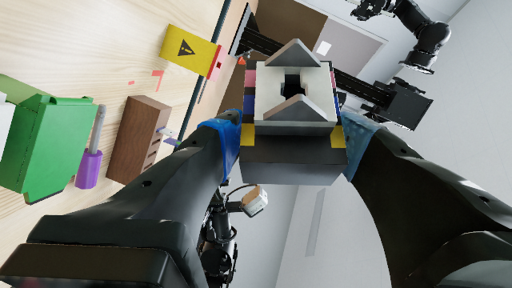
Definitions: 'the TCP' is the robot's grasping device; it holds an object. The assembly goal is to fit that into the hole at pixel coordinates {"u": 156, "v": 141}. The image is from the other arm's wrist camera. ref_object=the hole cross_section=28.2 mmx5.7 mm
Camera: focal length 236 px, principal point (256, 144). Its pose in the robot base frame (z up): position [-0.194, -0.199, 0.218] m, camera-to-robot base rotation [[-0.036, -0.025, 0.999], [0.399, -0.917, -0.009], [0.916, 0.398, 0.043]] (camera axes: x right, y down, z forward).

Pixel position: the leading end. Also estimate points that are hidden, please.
(166, 139)
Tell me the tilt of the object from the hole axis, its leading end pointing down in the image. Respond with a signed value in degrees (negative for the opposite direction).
3
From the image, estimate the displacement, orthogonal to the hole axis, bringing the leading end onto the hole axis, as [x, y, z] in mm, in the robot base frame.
[1.9, -11.1, 0.0]
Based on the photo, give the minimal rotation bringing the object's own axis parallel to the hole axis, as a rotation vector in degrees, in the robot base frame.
[3, 0, 0]
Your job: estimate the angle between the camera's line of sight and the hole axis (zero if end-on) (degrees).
71
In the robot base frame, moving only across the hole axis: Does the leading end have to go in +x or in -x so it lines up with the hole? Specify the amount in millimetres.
Unclear from this view: somewhere between 3 mm -x and 16 mm +x. I'd look again from closer, or from another side.
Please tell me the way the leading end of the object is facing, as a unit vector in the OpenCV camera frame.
[-0.94, -0.35, -0.04]
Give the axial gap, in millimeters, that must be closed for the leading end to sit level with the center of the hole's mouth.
15 mm
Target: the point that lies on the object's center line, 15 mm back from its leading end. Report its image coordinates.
(174, 142)
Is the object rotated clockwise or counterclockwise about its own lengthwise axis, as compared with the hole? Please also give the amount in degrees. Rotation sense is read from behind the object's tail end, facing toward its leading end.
Can't tell exactly from this view: probably between 23° clockwise and 7° counterclockwise. A closer look or another angle would help.
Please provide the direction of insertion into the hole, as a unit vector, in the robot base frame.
[0.00, 0.00, -1.00]
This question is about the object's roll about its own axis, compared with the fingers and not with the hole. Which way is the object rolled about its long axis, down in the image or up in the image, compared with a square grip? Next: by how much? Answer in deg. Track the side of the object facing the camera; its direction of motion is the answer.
Hard to tell from this view: somewhere between 21° up and 10° down. I'd look again from closer, or from another side.
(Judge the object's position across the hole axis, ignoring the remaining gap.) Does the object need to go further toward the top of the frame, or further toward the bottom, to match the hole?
Further toward the bottom
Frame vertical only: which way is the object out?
Toward the top
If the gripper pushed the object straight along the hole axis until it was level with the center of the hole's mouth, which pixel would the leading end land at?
(158, 135)
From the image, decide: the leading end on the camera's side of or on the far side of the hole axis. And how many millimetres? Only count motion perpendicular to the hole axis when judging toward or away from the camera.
Can't tell exactly from this view: somewhere between 8 mm to the camera's side and 13 mm to the far side. I'd look again from closer, or from another side.
